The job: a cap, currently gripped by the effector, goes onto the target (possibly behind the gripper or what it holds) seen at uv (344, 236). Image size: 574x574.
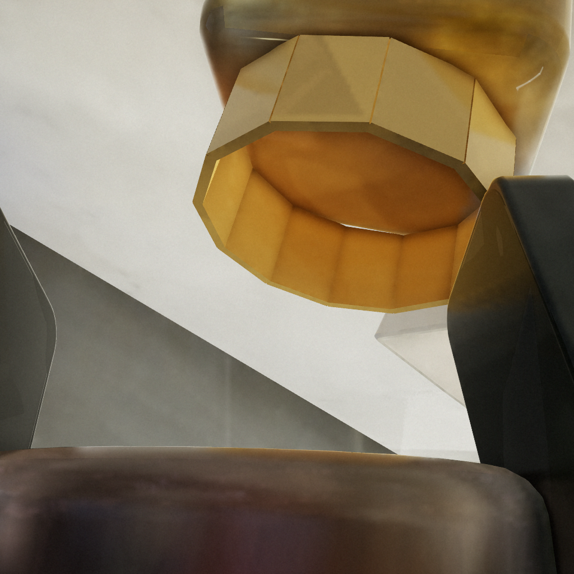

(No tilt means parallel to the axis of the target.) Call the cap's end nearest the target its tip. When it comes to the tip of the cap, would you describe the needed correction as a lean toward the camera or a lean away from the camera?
Away

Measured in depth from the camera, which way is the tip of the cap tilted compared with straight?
Toward the camera

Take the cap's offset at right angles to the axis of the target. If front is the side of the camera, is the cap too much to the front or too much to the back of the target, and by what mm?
Too much to the front, 8.8 mm.

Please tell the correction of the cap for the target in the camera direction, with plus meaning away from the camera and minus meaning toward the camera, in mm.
+8.8 mm

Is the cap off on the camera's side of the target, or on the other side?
the camera's side

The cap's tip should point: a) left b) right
b

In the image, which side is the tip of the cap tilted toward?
Left

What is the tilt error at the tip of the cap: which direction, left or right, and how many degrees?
Left, 13°

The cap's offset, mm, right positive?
-3.7 mm

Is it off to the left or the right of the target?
left
